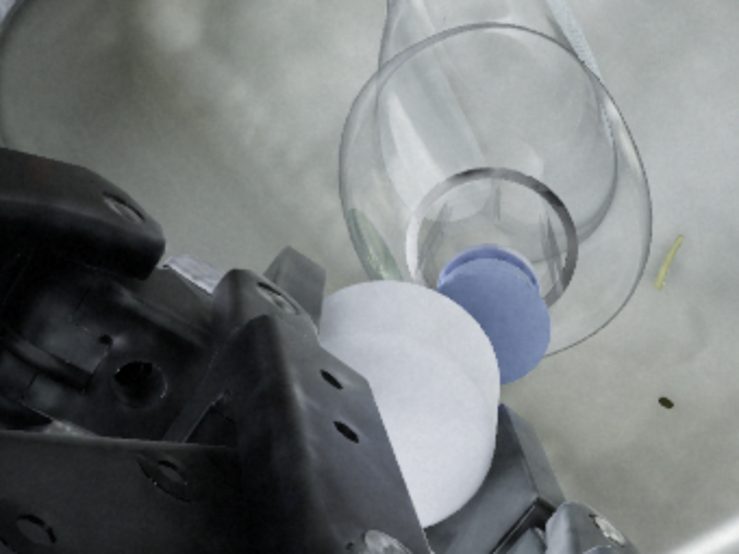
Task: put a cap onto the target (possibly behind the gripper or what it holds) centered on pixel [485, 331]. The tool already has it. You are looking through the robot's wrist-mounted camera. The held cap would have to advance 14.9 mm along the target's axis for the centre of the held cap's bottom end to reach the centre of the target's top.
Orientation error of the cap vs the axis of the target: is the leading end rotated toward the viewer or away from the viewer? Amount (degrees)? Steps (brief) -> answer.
Leading end at [390, 380]
10 mm back along its center line: [383, 414]
If it were straight, that would be at [382, 415]
The difference has a component of 1.4 px toward the viewer
At about 6.11 px/mm, that's 1.4 / 6.11 = 0.2 mm
Its tail end leans asin(0.2 / 10) = 1° that way, so its leading end points away from the viewer
Final answer: 1° away
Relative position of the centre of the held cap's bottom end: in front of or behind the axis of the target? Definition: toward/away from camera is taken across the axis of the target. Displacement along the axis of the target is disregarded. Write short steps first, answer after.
Leading end at [390, 380], target at [485, 331]
Gap along the axis ≈ 14.9 mm
Pushed straight on, it lands at [401, 334]
Its miss has a component of 15.7 px away from the viewer
Scale that way ≈ 5.63 px/mm
Offset = 15.7 / 5.63 = 2.8 mm
Final answer: behind
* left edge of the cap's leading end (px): [284, 364]
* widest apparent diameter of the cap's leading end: 217 px
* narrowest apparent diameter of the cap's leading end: 189 px
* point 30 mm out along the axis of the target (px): [478, 432]
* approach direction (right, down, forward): [0.06, -0.48, 0.88]
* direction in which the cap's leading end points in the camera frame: [0.06, -0.46, 0.89]
